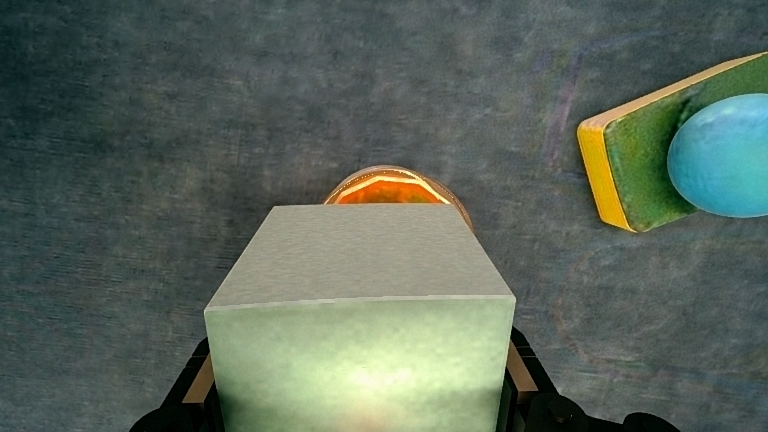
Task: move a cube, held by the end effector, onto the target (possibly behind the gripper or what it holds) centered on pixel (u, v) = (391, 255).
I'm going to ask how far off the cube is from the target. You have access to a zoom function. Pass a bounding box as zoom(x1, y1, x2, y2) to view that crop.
zoom(160, 22, 570, 432)
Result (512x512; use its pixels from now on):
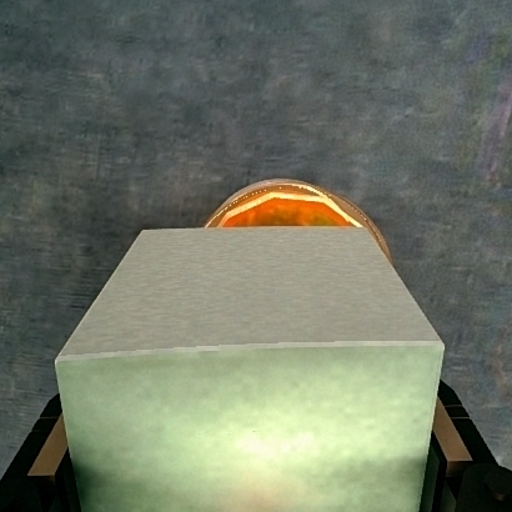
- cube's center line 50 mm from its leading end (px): x=257, y=431
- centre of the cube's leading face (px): x=257, y=324

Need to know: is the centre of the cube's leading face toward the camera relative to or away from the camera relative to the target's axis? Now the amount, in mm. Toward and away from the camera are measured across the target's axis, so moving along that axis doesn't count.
away, 2.6 mm
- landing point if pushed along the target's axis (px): x=257, y=302
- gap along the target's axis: 25.6 mm
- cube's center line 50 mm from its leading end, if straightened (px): x=257, y=395

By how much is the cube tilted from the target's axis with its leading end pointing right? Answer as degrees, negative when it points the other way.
1

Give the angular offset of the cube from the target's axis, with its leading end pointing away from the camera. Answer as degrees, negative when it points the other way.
-11

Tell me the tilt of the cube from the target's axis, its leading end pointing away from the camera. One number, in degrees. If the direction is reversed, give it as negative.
-11
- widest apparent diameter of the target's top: 216 px
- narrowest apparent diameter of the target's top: 206 px
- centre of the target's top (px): x=289, y=291
